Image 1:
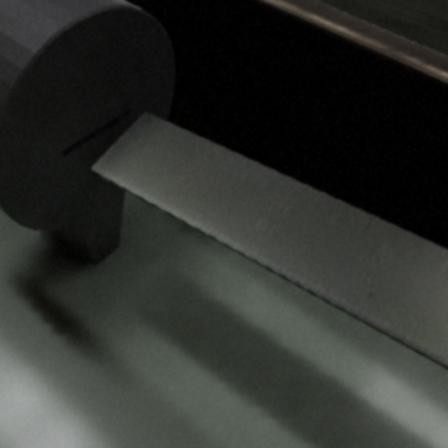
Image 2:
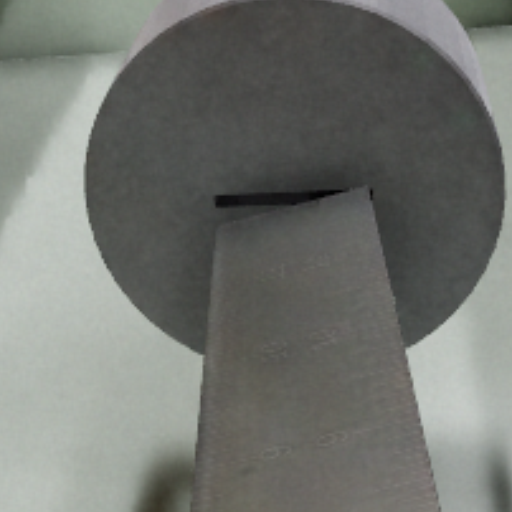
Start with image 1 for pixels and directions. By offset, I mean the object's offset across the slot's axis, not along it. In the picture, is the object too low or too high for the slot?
It's too high in the picture.
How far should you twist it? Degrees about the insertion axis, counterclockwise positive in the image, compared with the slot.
-11
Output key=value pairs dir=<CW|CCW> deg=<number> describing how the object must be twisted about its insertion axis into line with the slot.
dir=CW deg=11
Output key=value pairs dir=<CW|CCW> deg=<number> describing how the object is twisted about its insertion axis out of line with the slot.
dir=CCW deg=11
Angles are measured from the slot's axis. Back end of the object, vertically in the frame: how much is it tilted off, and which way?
6°, up
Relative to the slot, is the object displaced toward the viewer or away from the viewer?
Toward the viewer
